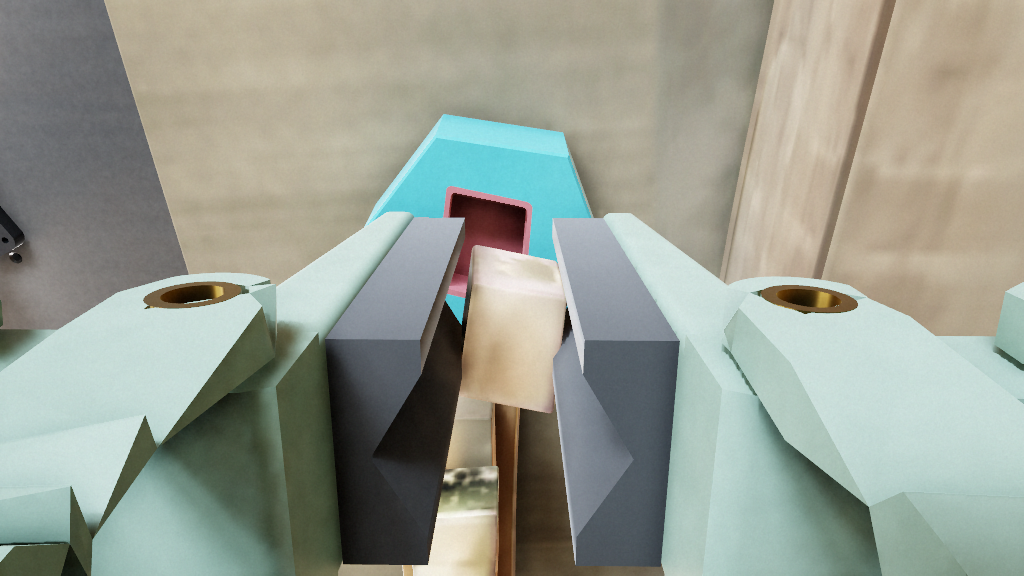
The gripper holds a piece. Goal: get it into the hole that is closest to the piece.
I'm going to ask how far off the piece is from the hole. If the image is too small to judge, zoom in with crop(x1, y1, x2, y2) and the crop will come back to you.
crop(400, 110, 690, 400)
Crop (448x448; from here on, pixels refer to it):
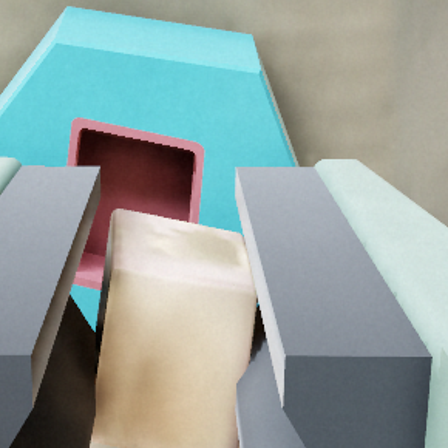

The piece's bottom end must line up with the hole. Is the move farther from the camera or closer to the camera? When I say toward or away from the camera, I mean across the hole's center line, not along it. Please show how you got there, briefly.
Leading end at [172, 308], hole at [134, 218]
Gap along the axis ≈ 29.3 mm
Pushed straight in, it lands at [173, 195]
Its miss has a component of 24.7 px closer to the camera
Scale that way ≈ 7.23 px/mm
Offset = 24.7 / 7.23 = 3.4 mm
Final answer: farther

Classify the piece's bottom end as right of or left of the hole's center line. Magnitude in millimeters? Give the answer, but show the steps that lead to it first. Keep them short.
Leading end at [172, 308], hole at [134, 218]
Gap along the axis ≈ 29.3 mm
Pushed straight in, it lands at [173, 195]
Its miss has a component of 37.9 px right
Scale that way ≈ 7.88 px/mm
Offset = 37.9 / 7.88 = 4.8 mm
Final answer: 4.8 mm right

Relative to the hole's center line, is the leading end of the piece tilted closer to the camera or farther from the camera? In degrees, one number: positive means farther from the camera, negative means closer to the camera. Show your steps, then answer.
If it were straight, the piece would be seen about 29° from end-on
It's seen about 28° from end-on
Its back end leans 29 - 28 = 1° closer to the camera, so its leading end points farther from the camera
Final answer: 1
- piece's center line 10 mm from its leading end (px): [171, 359]
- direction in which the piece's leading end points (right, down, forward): [0.01, -0.45, 0.89]
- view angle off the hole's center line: 24°
